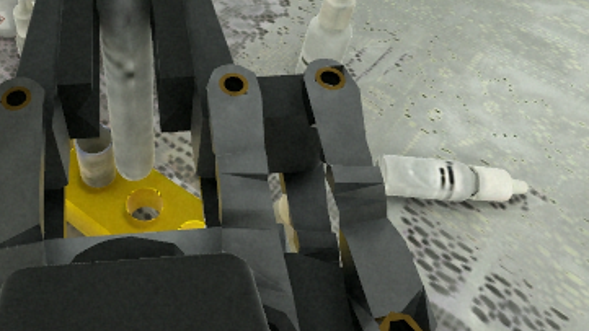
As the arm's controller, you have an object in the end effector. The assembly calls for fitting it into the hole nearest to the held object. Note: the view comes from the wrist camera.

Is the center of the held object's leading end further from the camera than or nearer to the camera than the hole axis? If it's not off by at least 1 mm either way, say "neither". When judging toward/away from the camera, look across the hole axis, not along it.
neither
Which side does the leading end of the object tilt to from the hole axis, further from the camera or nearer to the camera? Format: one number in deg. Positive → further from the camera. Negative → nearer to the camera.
-7
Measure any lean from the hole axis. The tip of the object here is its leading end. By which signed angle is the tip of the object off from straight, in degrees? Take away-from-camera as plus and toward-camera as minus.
-7°
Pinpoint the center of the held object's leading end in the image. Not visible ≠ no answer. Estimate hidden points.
(135, 169)
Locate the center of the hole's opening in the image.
(144, 203)
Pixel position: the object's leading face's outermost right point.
(151, 168)
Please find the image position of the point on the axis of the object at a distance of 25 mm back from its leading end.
(132, 126)
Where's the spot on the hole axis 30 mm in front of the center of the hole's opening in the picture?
(143, 166)
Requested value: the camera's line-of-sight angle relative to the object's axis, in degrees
40
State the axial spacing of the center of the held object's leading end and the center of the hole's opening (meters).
0.0282
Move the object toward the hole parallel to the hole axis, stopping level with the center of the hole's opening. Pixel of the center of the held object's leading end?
(137, 204)
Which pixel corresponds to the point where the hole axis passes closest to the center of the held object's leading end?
(143, 169)
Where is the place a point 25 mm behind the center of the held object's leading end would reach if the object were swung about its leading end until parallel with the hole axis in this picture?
(132, 132)
